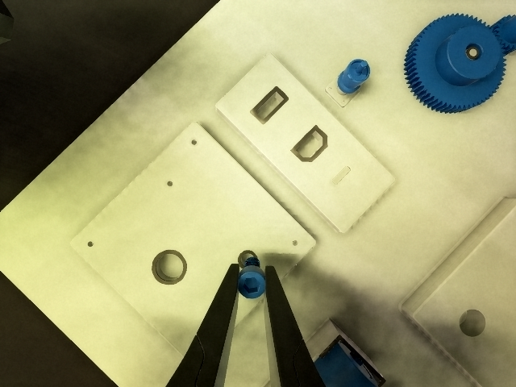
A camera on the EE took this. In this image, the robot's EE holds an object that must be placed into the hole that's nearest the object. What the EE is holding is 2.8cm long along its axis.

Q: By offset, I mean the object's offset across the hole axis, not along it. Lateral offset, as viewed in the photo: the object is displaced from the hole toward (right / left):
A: Right
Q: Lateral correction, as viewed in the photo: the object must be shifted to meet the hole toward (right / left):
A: Left
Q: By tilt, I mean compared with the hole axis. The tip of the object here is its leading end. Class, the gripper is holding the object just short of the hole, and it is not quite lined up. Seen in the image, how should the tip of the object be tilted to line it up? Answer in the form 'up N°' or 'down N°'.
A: down 5°
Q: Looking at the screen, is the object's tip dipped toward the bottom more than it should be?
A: No
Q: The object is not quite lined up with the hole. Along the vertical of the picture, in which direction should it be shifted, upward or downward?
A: Downward
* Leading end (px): (252,263)
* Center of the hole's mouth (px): (247,260)
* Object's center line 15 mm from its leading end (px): (252,273)
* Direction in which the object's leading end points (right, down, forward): [-0.01, -0.07, 1.00]
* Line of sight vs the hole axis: 14°
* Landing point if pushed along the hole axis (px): (252,256)
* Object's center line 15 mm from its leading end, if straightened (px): (252,271)
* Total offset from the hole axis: 3.9 mm
